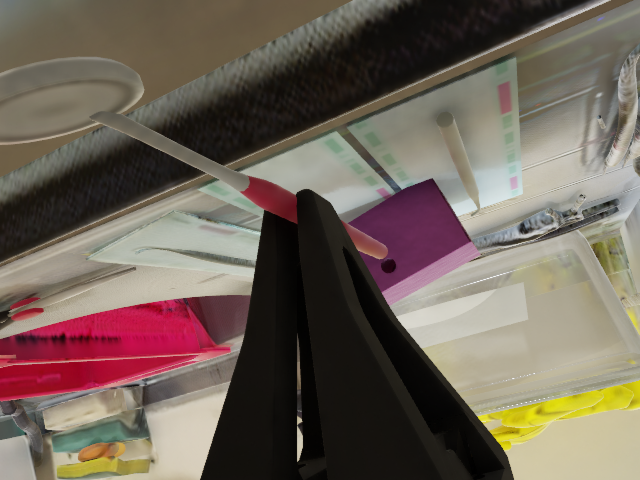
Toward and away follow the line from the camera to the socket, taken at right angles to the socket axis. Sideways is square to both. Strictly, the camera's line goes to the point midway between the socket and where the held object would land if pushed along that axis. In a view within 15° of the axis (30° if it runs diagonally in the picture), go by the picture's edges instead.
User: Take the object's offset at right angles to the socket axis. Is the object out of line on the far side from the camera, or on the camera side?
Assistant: On the camera side, 4.3 mm.
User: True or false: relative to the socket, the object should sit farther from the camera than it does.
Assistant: True
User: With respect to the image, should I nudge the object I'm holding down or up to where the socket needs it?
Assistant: down
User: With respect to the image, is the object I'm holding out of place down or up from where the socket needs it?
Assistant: up
